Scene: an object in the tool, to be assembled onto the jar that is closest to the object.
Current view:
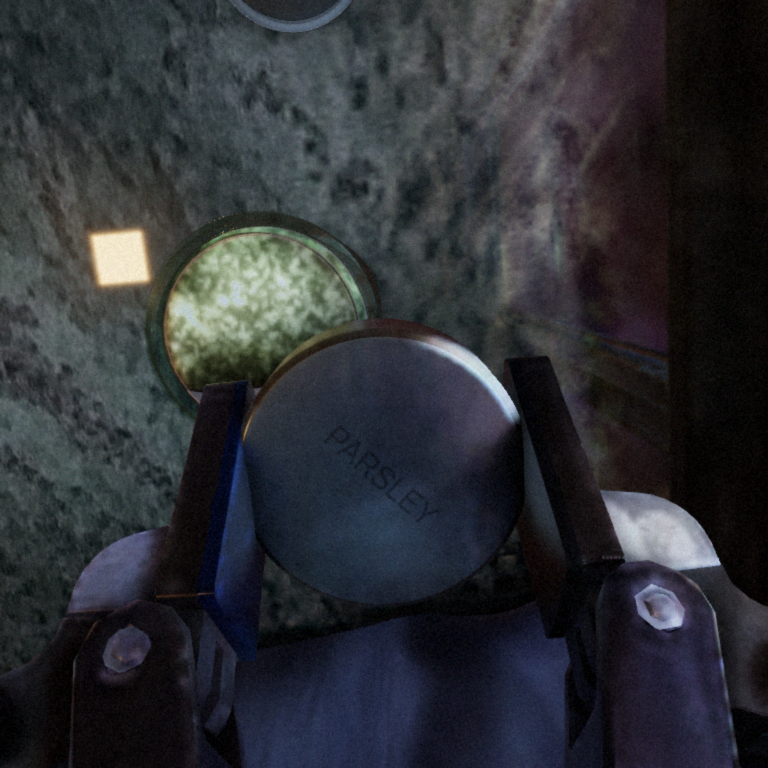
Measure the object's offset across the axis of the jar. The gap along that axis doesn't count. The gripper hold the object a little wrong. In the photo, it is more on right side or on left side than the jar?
Right side
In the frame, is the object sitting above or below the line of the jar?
Below
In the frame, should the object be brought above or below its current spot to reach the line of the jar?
Above
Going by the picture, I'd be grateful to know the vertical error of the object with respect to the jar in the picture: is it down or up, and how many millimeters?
Down, 18.5 mm
